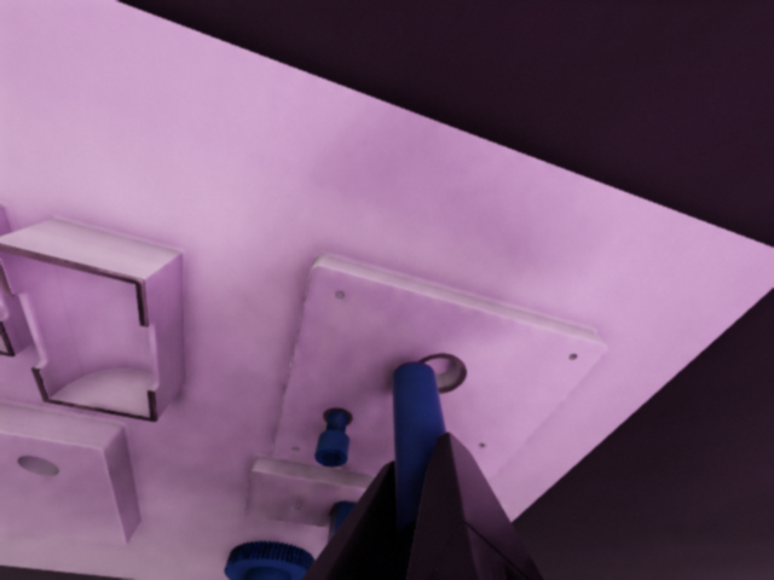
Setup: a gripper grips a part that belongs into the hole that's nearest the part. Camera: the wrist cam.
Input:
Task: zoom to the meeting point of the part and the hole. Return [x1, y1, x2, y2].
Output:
[330, 300, 520, 490]
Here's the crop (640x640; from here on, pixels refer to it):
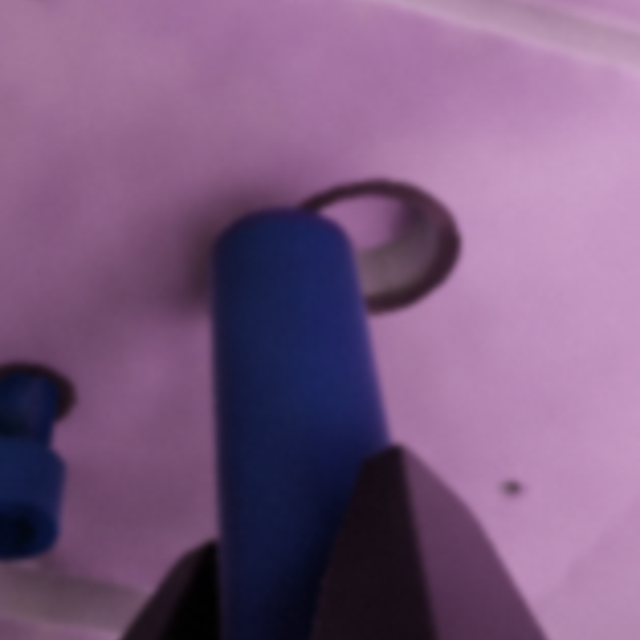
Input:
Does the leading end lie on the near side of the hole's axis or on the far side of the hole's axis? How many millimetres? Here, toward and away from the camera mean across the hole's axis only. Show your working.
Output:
Leading end at (281, 257), hole at (365, 250)
Gap along the axis ≈ 5.5 mm
Pushed straight in, it lands at (277, 222)
Its miss has a component of 39.2 px to the near side
Scale that way ≈ 6.23 px/mm
Offset = 39.2 / 6.23 = 6.3 mm
Final answer: 6.3 mm to the near side
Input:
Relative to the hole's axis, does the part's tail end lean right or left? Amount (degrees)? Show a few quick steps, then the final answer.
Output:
Leading end at (281, 257)
30 mm back along its center line: (310, 521)
If it were straight, that would be at (307, 522)
The difference has a component of 3.1 px right
At about 11.77 px/mm, that's 3.1 / 11.77 = 0.3 mm
Its tail end leans asin(0.3 / 30) = 1° that way, so its leading end points left
Final answer: 1° right
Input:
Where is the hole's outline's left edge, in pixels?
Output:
(292, 259)
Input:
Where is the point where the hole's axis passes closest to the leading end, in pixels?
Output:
(372, 286)
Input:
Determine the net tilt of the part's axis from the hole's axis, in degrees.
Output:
1
